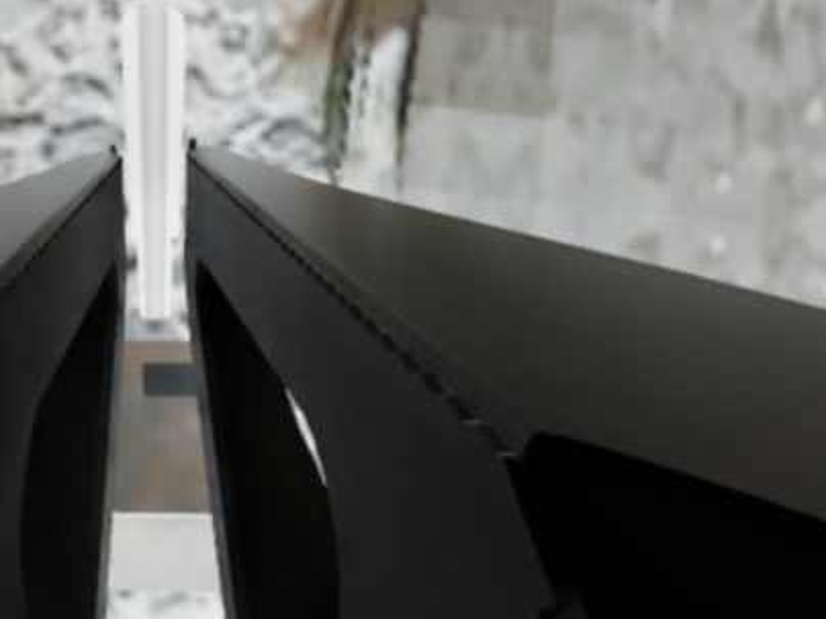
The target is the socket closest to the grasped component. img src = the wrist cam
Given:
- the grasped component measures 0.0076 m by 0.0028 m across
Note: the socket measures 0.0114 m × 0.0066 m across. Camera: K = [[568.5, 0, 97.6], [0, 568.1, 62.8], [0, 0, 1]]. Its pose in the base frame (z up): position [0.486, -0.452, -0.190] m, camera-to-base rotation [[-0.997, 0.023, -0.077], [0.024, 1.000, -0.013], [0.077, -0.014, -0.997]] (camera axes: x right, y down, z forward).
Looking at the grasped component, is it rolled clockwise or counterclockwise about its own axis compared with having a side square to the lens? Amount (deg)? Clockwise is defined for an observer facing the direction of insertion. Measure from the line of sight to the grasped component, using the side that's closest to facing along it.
counterclockwise, 2°
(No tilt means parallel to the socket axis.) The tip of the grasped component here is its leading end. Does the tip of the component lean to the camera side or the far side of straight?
It leans to the far side, by 3°.
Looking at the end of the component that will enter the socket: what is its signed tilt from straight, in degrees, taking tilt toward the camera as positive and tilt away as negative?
-3°
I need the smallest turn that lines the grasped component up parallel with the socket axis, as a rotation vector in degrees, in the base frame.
[3, 0, 0]
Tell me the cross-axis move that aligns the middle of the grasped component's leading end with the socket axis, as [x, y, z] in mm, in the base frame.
[-2.5, 1.7, 2.9]
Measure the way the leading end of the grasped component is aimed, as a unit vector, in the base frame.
[-0.09, 0.79, -0.61]
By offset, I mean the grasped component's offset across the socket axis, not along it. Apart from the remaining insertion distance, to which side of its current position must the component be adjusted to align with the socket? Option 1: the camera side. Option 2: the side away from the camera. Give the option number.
1
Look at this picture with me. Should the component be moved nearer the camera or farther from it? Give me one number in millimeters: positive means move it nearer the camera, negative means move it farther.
+2.9 mm
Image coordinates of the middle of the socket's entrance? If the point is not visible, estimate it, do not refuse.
[171, 379]
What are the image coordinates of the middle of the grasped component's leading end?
[154, 310]
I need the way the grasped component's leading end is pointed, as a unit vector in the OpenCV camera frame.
[0.06, 0.80, 0.60]
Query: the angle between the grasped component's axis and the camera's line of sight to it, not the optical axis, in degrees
29°
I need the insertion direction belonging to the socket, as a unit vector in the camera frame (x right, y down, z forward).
[0.07, 0.83, 0.56]
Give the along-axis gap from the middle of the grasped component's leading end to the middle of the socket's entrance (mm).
18.7 mm
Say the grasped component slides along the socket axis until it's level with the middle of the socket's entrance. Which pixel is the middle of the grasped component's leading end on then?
[155, 363]
